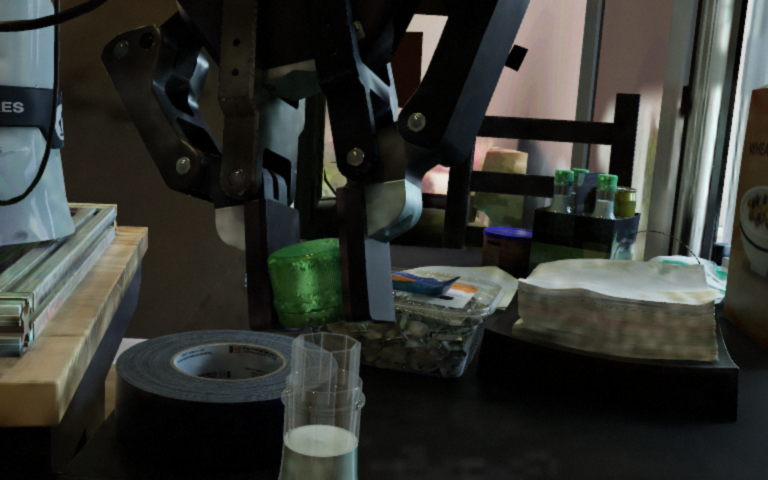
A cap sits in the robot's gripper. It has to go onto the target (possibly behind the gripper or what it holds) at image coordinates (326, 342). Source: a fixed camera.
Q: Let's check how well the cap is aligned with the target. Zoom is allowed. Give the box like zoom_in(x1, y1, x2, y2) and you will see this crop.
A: zoom_in(210, 210, 400, 400)
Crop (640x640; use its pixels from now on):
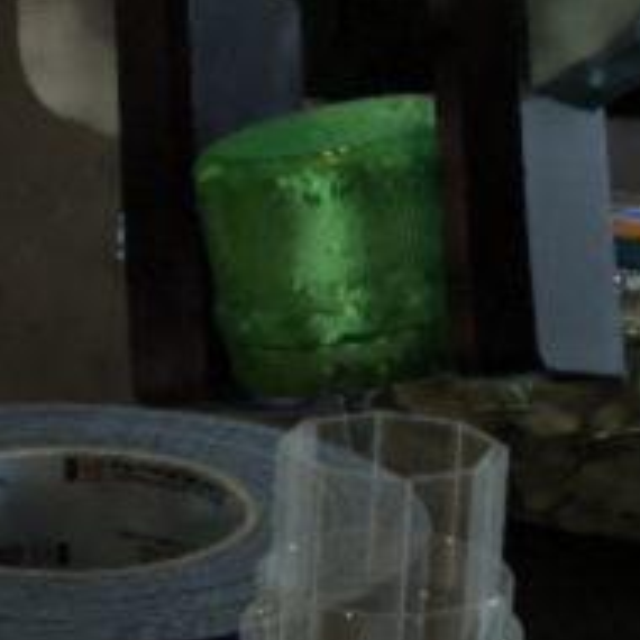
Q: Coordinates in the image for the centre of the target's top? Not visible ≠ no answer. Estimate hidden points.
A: (393, 445)
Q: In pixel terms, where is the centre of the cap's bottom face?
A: (379, 349)
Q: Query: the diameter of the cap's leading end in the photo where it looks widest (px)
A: 295 px
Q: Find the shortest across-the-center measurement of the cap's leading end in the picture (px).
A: 77 px
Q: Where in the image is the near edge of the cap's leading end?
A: (376, 391)
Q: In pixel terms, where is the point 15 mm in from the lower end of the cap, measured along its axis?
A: (345, 180)
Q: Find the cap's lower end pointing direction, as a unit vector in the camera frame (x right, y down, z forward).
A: [0.17, 0.97, 0.18]
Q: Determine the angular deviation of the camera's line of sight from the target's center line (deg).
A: 72°
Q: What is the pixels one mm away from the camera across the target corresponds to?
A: 3.4
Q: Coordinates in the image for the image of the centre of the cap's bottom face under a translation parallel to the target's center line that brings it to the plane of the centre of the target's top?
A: (371, 476)
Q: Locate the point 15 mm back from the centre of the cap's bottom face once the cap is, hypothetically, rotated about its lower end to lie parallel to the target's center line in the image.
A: (389, 177)
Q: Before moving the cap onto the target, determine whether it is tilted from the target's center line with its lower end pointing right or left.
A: right
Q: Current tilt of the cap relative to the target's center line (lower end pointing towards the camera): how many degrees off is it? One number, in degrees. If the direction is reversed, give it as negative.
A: 0
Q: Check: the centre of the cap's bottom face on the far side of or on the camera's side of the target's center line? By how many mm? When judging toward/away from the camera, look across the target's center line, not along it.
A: camera's side, 9 mm
